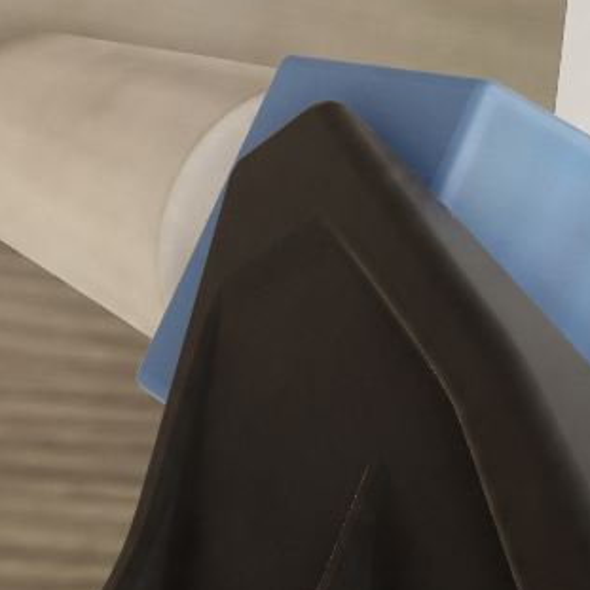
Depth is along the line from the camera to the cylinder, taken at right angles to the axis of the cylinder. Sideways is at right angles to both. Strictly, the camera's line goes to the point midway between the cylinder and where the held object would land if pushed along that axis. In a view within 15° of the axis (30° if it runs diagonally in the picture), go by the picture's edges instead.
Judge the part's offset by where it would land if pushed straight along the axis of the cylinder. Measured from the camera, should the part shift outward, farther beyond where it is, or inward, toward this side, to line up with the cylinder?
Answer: Outward
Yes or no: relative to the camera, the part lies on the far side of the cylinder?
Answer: No
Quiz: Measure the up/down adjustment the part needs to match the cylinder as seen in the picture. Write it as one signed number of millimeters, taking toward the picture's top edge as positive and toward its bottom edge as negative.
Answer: +2 mm
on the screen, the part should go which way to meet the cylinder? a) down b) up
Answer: b
